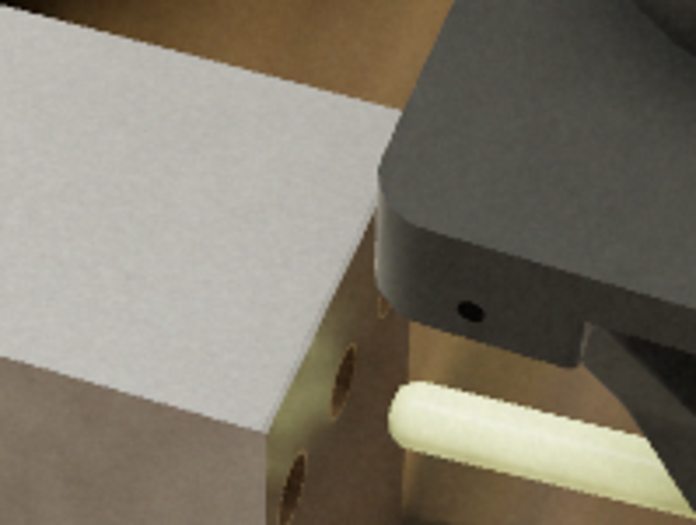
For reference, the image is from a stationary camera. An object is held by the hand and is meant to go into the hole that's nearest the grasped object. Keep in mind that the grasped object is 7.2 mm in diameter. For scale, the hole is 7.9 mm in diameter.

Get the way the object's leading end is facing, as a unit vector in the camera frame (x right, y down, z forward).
[-0.92, -0.19, 0.35]
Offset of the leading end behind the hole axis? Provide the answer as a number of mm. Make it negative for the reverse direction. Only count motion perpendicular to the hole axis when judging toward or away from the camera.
-1
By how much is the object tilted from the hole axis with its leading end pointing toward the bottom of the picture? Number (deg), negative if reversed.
2
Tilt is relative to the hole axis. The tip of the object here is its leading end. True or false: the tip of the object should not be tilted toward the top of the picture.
False
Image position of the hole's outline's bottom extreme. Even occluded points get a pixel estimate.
(333, 418)
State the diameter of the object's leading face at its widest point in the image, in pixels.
62 px
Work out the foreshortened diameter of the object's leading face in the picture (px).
15 px
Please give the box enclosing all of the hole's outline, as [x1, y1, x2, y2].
[330, 346, 355, 417]
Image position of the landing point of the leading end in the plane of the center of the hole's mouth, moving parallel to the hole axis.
(337, 393)
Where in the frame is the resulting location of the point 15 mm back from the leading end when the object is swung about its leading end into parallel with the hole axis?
(527, 448)
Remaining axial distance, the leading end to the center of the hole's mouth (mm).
6 mm
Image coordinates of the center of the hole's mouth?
(343, 382)
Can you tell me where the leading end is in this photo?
(393, 410)
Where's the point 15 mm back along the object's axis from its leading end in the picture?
(527, 443)
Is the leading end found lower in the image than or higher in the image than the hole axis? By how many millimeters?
lower, 1 mm
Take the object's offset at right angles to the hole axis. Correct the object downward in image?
No
